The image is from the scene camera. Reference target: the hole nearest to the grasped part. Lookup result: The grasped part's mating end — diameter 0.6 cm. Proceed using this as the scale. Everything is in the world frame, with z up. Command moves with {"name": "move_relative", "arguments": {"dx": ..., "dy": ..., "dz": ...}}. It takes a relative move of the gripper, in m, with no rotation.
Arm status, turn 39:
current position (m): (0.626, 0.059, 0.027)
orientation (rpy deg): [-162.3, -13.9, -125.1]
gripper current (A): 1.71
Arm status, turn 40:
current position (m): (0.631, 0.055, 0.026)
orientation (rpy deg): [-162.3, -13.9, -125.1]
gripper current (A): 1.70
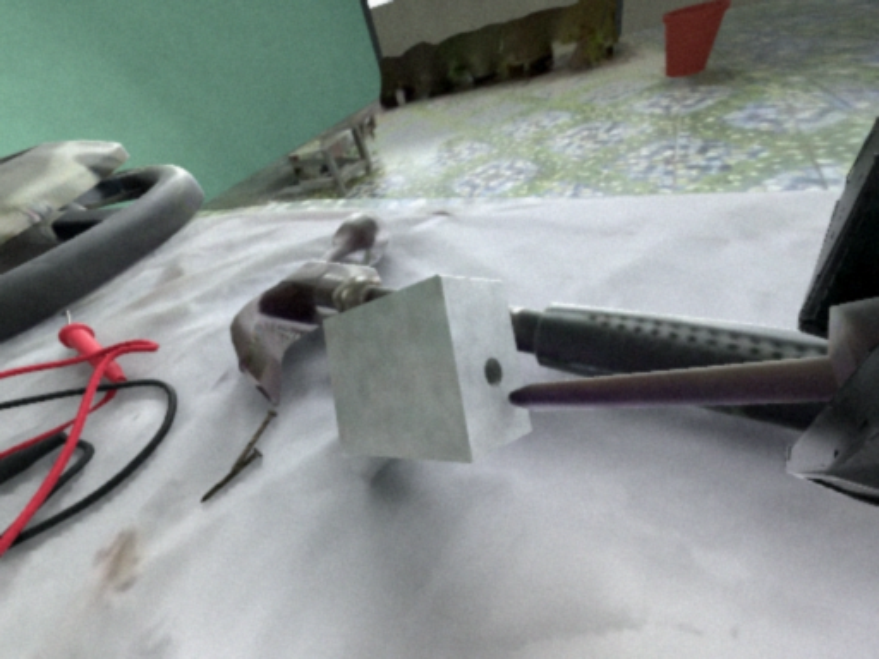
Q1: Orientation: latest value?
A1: [-162.3, -13.9, -125.1]
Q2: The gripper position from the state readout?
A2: (0.631, 0.055, 0.026)
